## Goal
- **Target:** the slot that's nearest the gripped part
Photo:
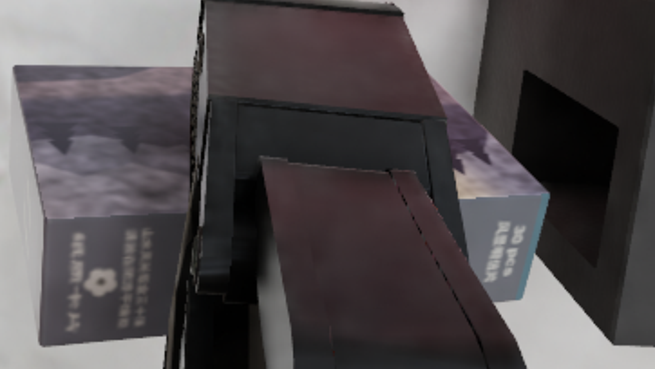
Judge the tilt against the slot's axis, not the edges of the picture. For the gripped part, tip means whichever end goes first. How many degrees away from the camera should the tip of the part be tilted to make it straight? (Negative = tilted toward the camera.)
-13.8°

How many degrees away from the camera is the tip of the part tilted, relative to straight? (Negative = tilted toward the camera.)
13.8°

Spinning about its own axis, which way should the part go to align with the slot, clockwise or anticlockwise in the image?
It should go anticlockwise.

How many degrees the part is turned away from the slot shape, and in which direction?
12.6° clockwise

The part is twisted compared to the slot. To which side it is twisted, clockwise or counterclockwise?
Clockwise

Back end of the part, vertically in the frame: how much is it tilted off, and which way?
5.4°, down

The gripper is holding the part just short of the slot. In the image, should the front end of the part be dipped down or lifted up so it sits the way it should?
down

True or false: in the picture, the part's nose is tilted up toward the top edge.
True

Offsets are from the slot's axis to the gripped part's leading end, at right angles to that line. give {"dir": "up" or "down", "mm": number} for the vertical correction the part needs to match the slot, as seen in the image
{"dir": "up", "mm": 5}

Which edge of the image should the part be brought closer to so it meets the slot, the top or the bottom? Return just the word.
top

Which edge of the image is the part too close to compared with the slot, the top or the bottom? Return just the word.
bottom
